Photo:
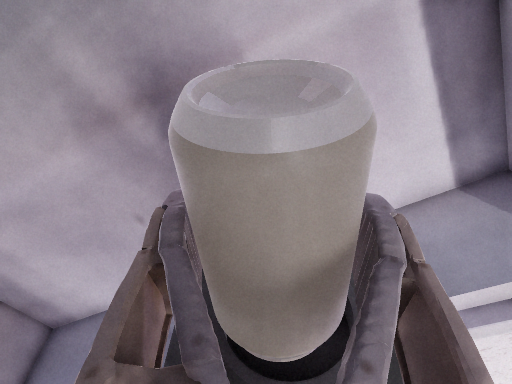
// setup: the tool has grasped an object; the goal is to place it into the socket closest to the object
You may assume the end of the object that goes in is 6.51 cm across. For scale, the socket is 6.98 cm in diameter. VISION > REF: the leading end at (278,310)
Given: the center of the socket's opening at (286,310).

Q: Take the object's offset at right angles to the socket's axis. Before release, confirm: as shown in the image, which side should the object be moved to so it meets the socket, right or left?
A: Right
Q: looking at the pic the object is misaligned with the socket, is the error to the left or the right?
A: to the left
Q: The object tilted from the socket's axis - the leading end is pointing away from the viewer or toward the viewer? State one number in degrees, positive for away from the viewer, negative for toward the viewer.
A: -2
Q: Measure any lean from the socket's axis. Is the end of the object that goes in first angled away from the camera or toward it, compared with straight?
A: toward
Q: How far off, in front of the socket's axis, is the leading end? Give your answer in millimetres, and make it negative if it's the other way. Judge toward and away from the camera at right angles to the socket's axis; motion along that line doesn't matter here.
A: 0.4
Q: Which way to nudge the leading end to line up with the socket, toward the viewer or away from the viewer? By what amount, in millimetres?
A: 0.4 mm away
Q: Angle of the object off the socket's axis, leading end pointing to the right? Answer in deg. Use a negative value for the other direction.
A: 0
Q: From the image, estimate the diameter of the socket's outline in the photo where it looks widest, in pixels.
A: 132
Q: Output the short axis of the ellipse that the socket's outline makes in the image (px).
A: 121
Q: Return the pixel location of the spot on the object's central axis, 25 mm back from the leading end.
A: (277,281)
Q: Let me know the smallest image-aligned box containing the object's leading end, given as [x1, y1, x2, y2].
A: [228, 269, 330, 363]
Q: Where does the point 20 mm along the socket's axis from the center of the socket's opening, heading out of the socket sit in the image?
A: (286,288)
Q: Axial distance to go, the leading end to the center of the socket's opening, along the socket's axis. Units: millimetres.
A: 1.0 mm
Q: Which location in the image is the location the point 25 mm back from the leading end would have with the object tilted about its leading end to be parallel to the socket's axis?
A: (277,282)
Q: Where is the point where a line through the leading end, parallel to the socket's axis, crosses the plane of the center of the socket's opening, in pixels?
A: (278,311)
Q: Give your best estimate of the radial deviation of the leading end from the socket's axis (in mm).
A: 4.2
